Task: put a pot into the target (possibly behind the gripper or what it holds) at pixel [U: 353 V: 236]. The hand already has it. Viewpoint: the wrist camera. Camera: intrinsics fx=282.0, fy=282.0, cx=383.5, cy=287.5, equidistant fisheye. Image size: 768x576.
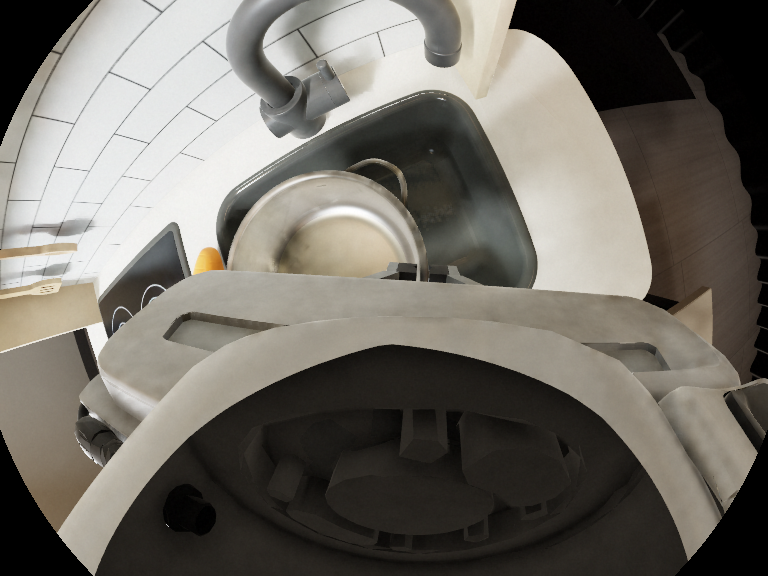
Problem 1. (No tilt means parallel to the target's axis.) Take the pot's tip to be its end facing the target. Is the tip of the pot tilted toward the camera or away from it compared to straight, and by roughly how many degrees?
Away from the camera, 4°
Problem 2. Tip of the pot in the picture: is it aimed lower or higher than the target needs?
lower
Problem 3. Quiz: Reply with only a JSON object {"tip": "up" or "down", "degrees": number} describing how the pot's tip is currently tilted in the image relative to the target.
{"tip": "down", "degrees": 8}
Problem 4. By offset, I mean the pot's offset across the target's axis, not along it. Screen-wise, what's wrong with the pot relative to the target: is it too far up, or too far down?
It's too far down on the screen.
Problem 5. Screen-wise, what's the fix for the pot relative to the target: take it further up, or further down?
Take it further up on the screen.
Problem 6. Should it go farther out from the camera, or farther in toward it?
Farther in toward the camera, 11 mm.
